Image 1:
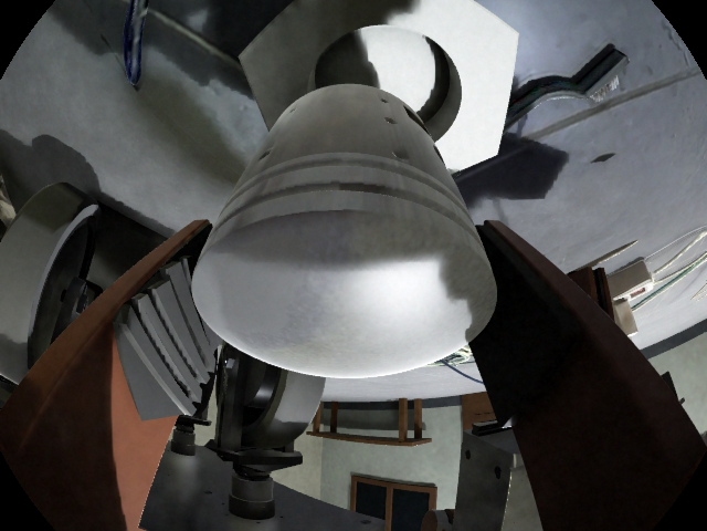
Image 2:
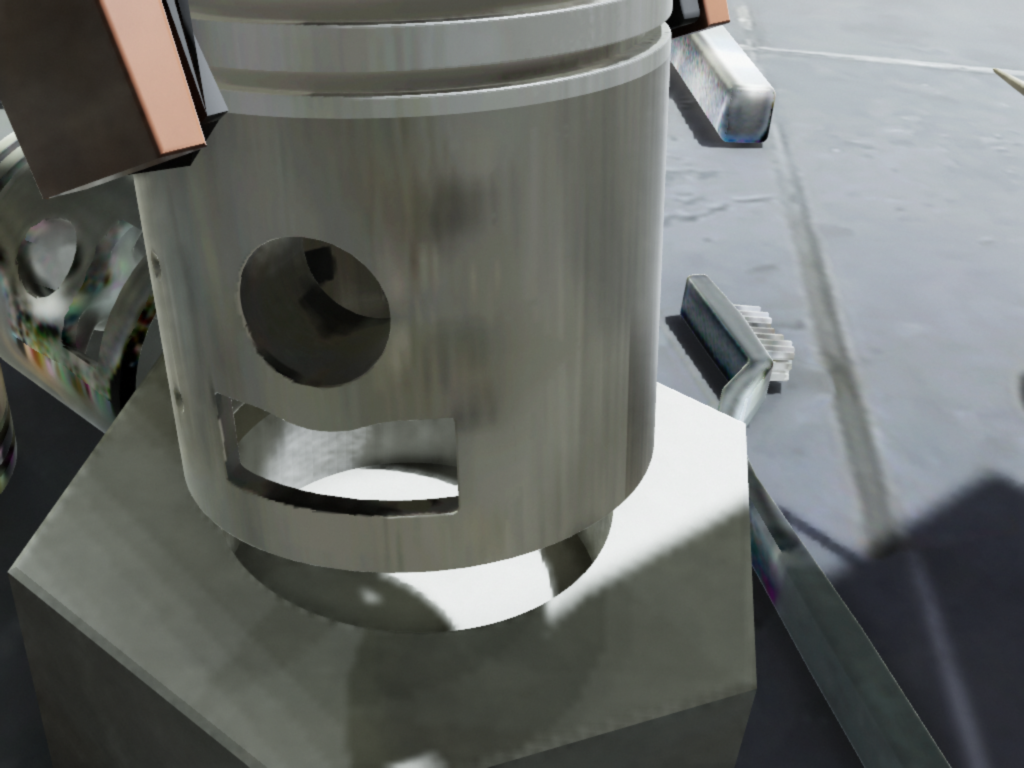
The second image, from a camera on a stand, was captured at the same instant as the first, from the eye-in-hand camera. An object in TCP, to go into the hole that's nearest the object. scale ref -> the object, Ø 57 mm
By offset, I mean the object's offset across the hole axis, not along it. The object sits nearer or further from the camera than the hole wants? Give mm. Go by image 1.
Further, 14 mm.

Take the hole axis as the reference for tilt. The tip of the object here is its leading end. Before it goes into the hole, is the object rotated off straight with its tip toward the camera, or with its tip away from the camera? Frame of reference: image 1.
It's rotated with its tip away from the camera.

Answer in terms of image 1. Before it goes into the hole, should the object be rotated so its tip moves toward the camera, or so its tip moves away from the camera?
It should be rotated so its tip moves toward the camera.

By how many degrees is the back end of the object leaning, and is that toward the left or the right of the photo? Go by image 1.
2°, toward the right.

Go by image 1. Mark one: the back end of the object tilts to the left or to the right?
right

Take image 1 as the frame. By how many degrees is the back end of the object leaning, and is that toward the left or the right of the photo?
2°, toward the right.

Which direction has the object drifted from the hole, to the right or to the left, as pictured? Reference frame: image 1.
It has drifted to the left.

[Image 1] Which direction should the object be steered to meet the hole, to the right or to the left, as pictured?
It should be steered to the right.

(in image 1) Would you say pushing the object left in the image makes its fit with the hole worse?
Yes
